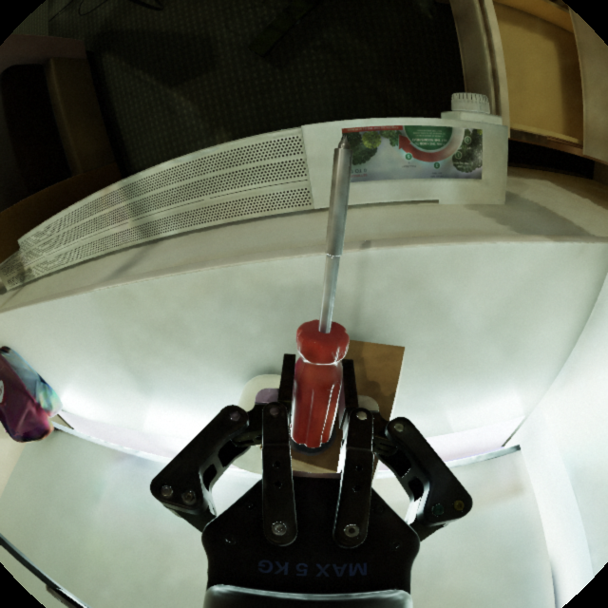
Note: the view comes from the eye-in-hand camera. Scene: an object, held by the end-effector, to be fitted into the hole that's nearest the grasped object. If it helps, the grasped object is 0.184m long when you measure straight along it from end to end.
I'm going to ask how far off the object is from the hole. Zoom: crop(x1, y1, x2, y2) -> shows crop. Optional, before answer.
crop(210, 320, 390, 500)
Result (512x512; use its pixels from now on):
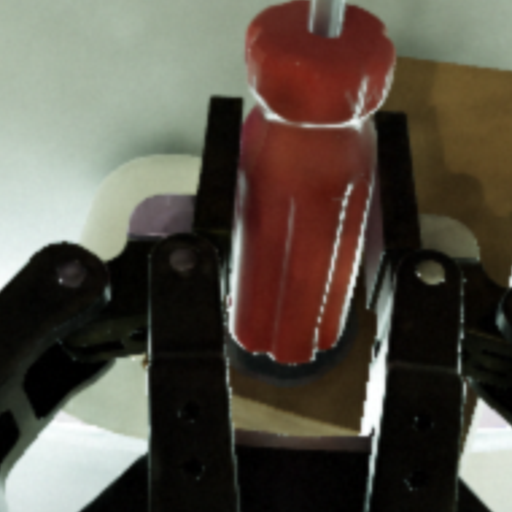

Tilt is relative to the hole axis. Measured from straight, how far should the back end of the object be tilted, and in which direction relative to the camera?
5.4°, toward the camera

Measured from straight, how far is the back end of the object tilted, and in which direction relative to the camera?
5.4°, away from the camera
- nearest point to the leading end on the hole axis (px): [286, 316]
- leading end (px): [284, 323]
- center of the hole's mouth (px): [288, 323]

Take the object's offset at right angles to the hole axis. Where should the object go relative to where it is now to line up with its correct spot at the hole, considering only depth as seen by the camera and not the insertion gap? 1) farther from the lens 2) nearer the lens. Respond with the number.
1

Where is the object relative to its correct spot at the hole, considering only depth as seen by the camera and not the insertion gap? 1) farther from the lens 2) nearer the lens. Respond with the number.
2
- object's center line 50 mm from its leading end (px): [305, 179]
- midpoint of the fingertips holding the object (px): [307, 133]

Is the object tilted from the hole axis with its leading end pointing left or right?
left

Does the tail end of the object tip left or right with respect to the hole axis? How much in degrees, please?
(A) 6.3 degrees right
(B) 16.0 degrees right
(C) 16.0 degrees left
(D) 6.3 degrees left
B
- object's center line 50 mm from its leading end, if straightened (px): [246, 209]
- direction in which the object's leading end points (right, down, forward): [-0.07, 0.90, 0.43]
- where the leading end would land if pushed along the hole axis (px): [287, 330]
